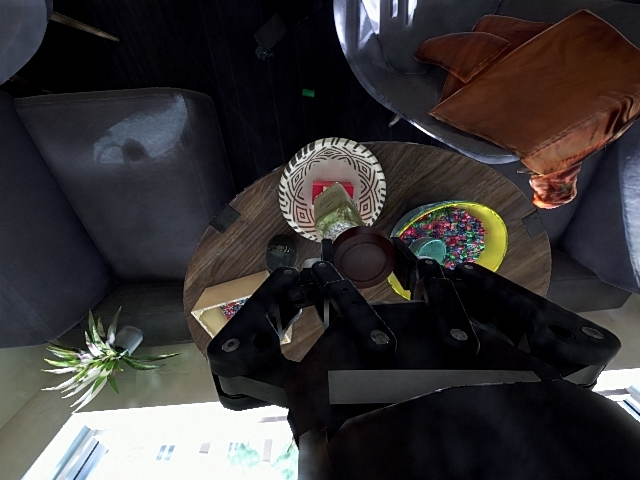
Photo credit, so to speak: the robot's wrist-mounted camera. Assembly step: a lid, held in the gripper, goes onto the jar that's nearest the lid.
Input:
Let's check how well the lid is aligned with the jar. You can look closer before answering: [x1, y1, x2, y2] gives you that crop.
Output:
[300, 160, 440, 300]
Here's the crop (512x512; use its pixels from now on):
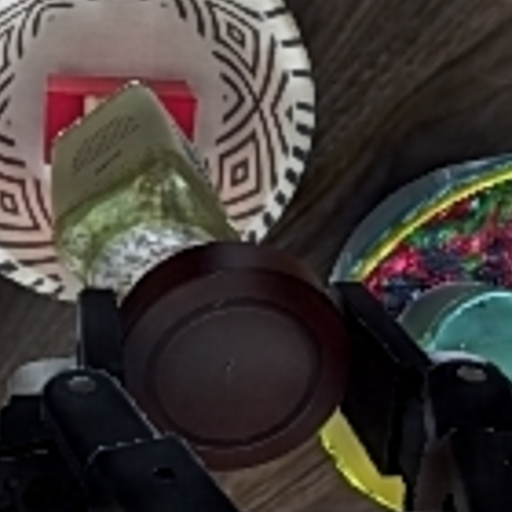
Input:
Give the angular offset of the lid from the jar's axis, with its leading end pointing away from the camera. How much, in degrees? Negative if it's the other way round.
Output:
0
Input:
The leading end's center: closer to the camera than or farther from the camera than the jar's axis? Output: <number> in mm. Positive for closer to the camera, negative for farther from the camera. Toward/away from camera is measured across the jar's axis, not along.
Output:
10
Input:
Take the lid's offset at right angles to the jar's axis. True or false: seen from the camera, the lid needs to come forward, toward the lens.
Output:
False
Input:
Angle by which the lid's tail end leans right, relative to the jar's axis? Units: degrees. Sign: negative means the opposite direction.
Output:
0
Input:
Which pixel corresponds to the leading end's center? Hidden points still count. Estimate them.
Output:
(220, 343)
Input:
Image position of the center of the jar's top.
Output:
(160, 290)
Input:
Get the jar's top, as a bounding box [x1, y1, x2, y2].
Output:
[85, 220, 236, 354]
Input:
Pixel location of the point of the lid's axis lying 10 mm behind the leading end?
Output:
(230, 371)
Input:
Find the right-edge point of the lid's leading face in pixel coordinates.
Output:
(333, 310)
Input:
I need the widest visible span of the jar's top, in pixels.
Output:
152 px
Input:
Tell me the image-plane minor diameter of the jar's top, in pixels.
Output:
131 px
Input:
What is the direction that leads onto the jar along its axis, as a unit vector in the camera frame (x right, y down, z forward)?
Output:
[-0.03, -0.48, 0.88]
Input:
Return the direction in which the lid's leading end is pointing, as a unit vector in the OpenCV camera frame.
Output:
[-0.03, -0.47, 0.88]
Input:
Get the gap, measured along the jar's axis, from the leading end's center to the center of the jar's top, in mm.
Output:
46 mm
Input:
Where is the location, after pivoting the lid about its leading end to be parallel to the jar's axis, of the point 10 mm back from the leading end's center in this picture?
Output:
(230, 371)
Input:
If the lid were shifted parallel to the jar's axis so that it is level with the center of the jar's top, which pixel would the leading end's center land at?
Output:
(186, 244)
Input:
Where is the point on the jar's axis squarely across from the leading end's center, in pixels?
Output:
(188, 396)
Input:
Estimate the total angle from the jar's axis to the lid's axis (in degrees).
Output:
0°
